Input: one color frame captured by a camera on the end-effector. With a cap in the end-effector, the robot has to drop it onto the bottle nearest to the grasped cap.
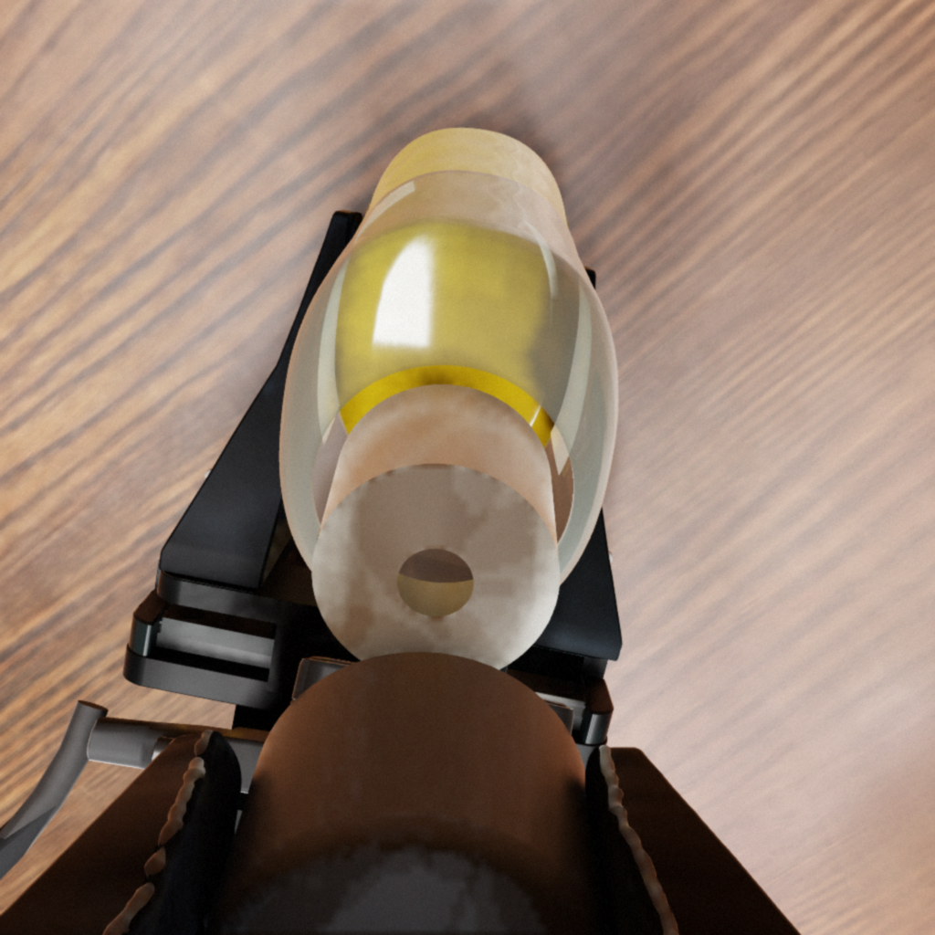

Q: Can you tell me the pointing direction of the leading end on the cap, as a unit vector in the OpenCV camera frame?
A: [0.00, -0.29, 0.96]

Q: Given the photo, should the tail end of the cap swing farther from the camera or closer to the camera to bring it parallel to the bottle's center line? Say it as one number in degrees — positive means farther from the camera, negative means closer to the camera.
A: 6

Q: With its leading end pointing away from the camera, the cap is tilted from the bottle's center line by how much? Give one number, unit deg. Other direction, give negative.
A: 6

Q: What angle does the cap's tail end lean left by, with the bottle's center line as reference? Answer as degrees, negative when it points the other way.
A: 0

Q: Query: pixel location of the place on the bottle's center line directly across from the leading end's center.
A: x=427, y=669

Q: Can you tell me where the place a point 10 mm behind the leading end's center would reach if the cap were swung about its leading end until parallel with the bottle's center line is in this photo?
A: x=414, y=880

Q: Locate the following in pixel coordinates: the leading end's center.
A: x=420, y=804

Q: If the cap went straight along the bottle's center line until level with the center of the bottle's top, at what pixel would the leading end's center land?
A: x=428, y=704

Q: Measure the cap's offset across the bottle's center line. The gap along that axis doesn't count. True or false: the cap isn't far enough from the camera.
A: False

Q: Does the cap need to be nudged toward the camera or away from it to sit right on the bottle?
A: Toward it

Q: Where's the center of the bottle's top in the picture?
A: x=435, y=582

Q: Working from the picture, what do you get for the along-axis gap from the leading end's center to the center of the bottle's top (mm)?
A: 16.6

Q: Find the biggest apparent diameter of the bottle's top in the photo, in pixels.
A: 249

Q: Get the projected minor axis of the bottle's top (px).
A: 218

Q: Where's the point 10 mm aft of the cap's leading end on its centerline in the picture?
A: x=415, y=870

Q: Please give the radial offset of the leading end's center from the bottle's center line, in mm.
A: 15.1
